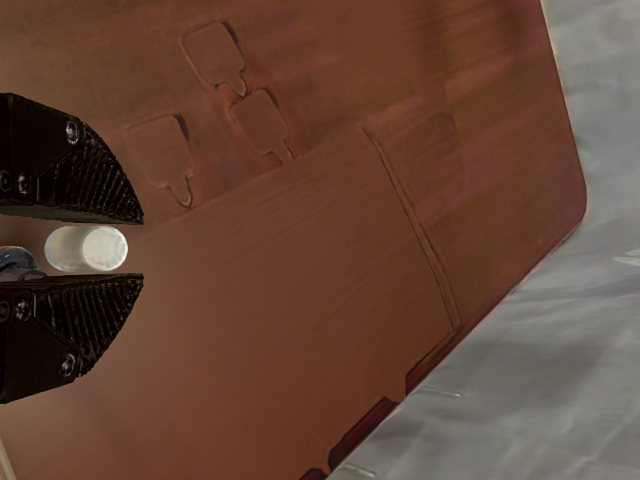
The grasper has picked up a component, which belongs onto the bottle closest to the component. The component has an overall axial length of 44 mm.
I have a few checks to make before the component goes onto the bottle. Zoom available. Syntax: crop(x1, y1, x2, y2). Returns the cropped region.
crop(0, 160, 180, 340)
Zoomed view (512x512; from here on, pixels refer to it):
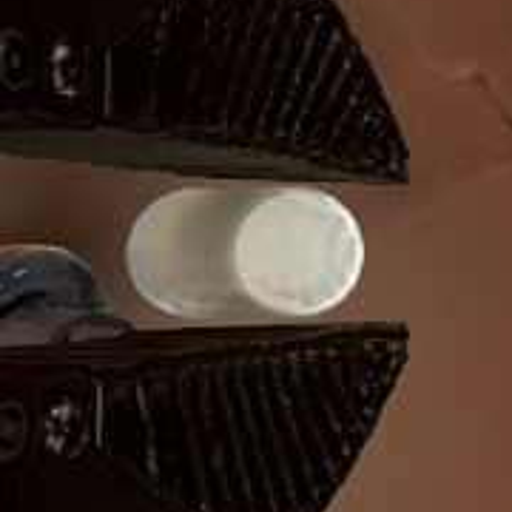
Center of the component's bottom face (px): [196, 252]
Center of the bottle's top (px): [96, 357]
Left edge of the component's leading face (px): [125, 252]

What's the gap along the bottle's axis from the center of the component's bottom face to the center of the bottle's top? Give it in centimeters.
Unclear from nearly end-on: probably 0.90 to 3.40 cm. A side view would help.
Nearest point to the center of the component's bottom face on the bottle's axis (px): [124, 363]
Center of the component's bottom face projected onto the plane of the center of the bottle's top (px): [165, 253]

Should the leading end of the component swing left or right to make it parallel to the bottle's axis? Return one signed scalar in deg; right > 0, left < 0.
0

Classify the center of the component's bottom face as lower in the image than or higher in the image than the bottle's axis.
Higher

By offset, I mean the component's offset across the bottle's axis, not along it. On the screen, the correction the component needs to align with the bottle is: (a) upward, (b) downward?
(b) downward

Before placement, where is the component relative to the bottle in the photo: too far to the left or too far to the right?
It's too far to the right.
